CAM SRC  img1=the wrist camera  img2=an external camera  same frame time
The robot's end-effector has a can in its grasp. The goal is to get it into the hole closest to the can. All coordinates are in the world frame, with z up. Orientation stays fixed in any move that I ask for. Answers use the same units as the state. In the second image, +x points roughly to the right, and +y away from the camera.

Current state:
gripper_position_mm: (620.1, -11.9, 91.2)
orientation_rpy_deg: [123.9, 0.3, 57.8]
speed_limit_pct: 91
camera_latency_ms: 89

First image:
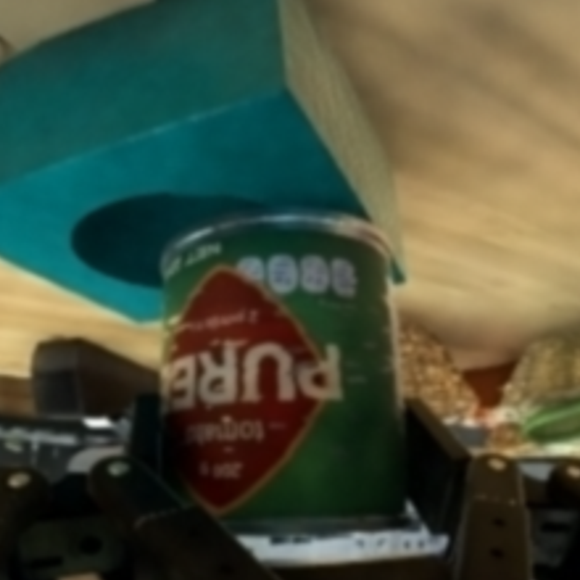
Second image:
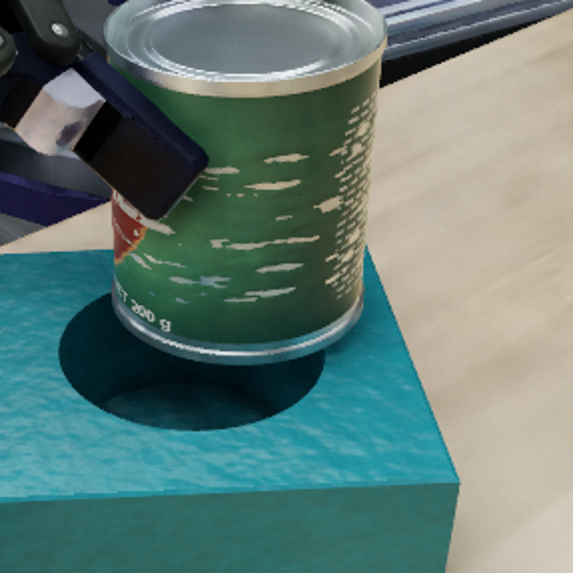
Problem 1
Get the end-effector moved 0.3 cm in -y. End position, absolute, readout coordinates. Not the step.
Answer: (620.1, -14.9, 91.2)

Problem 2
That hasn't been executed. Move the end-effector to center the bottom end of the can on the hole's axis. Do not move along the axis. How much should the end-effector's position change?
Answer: (-14.3, -21.0, 0.0)
